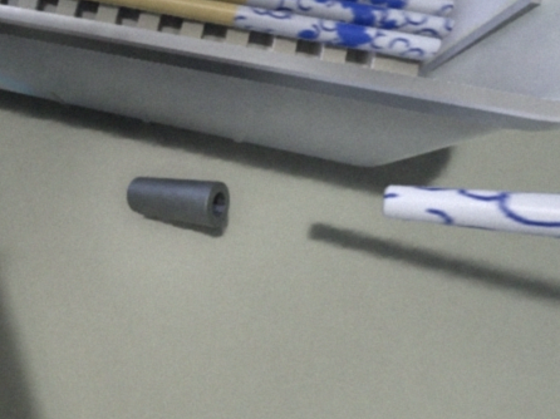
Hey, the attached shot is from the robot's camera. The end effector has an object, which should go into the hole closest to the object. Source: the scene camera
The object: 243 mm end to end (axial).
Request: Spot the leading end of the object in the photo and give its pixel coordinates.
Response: (382, 201)

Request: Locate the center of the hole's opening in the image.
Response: (219, 204)

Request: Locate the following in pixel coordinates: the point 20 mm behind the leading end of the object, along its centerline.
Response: (536, 214)

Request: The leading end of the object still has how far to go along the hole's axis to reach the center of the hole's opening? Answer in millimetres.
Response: 37.8 mm

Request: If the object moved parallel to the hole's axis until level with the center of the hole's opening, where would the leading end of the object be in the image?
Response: (225, 188)

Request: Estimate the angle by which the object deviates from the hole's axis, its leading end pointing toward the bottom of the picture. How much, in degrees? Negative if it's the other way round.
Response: 0

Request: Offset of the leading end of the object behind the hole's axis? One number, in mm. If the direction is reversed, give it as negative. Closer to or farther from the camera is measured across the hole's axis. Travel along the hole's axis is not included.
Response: 2.6

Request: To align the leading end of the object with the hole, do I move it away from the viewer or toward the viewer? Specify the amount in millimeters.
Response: toward, 2.6 mm

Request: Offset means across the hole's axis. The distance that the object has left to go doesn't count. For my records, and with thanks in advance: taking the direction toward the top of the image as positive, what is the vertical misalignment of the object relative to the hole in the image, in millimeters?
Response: +5.1 mm

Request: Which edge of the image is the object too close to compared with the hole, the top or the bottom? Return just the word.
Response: top

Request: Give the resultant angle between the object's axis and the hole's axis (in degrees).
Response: 0°
